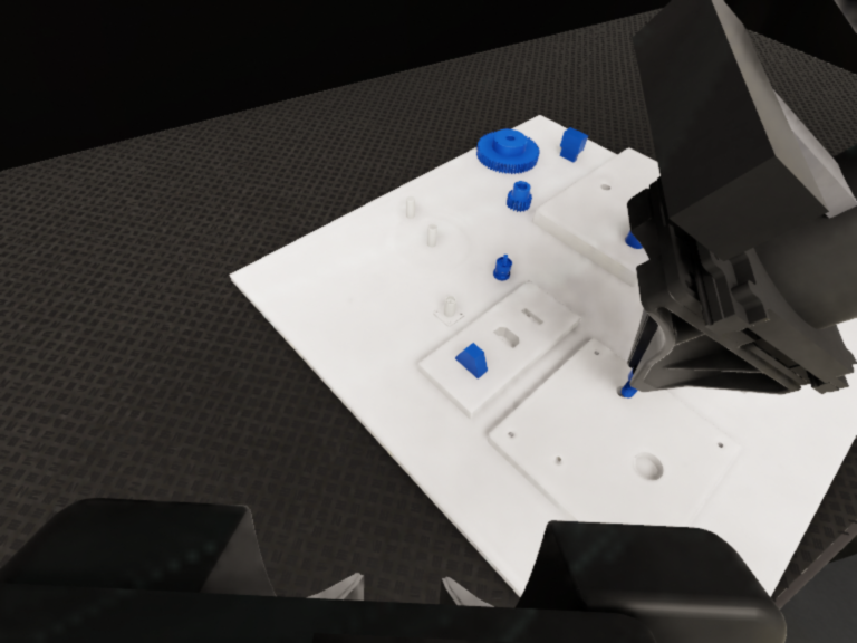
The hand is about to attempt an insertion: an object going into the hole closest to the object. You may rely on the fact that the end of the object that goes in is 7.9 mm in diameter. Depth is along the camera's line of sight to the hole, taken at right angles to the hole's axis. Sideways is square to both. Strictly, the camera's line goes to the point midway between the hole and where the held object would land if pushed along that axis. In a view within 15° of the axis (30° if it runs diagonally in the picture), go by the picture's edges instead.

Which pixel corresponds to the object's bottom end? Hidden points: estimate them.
(627, 392)
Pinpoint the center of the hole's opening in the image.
(622, 391)
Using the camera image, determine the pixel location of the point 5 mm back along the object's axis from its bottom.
(629, 389)
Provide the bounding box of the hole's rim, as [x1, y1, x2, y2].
[616, 386, 629, 397]
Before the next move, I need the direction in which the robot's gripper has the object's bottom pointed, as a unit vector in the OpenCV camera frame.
[0.01, 0.54, 0.84]
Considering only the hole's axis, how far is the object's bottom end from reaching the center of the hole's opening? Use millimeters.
5 mm
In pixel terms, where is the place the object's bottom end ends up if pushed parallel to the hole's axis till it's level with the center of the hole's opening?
(624, 396)
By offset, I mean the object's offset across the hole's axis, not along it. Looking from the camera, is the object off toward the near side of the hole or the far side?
Near side
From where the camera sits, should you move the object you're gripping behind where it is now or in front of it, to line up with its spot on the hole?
Behind
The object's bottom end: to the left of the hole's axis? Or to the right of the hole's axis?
Right
